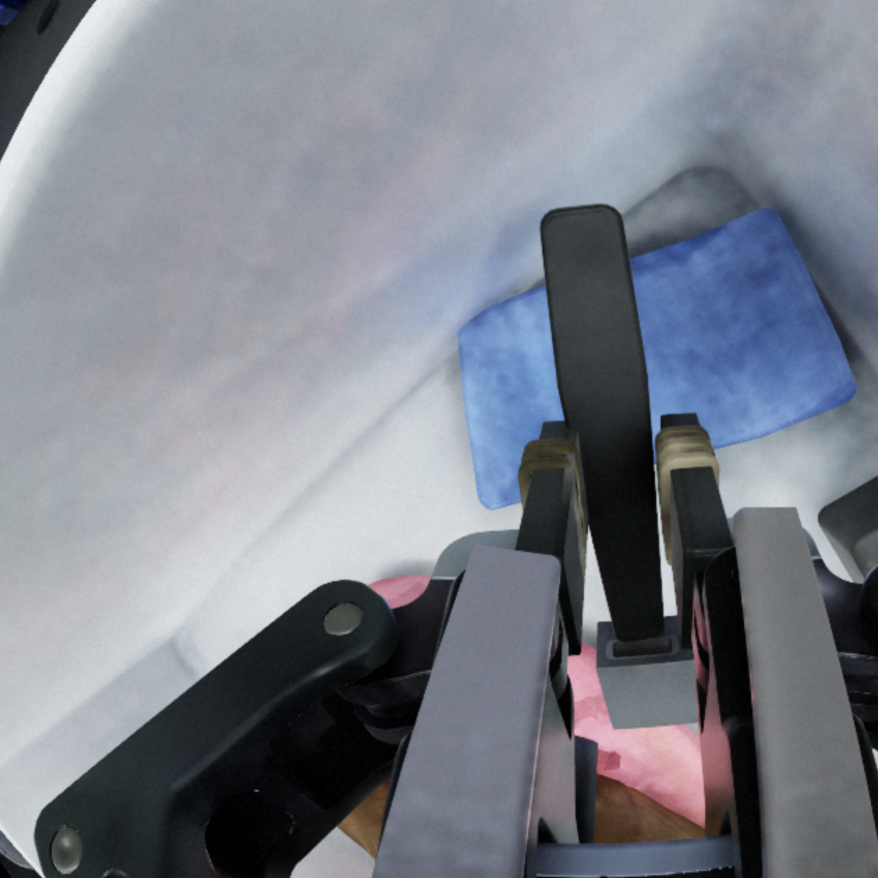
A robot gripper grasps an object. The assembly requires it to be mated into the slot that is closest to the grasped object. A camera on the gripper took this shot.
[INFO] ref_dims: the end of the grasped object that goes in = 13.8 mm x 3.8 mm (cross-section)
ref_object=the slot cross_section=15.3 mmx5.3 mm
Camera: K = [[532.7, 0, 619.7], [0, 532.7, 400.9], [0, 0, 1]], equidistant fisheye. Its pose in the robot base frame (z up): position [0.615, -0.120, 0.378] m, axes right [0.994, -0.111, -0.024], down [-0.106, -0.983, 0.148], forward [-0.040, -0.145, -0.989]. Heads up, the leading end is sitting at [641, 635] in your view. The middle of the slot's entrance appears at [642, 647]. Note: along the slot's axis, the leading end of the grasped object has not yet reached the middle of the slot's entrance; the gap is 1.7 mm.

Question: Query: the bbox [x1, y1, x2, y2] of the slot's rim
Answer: [612, 636, 672, 657]
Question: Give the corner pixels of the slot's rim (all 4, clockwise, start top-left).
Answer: [612, 641], [671, 636], [672, 652], [612, 657]
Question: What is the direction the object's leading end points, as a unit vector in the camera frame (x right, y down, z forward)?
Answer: [0.11, 0.87, 0.48]
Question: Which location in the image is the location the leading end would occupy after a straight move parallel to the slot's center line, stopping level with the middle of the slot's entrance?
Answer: [641, 639]
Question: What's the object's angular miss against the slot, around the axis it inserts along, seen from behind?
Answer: 7 degrees counterclockwise
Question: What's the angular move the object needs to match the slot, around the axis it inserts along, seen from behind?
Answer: 7 degrees clockwise
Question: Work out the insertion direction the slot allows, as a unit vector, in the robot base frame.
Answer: [0.00, -0.94, -0.34]
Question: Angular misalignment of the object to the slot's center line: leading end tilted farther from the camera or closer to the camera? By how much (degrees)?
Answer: 1° farther
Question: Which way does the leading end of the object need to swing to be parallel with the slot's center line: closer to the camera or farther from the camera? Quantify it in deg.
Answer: 1° closer
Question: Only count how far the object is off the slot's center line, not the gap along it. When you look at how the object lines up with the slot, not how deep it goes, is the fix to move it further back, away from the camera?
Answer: No
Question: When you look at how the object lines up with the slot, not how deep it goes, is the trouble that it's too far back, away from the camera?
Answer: Yes
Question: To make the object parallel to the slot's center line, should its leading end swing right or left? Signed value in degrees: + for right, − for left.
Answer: 0
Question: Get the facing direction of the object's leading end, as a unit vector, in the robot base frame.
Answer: [0.00, -0.94, -0.35]
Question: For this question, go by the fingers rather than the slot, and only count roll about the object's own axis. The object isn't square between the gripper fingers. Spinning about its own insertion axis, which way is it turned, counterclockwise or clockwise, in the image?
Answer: counterclockwise
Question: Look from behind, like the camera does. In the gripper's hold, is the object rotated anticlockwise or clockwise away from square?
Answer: It's rotated anticlockwise by 7 degrees.
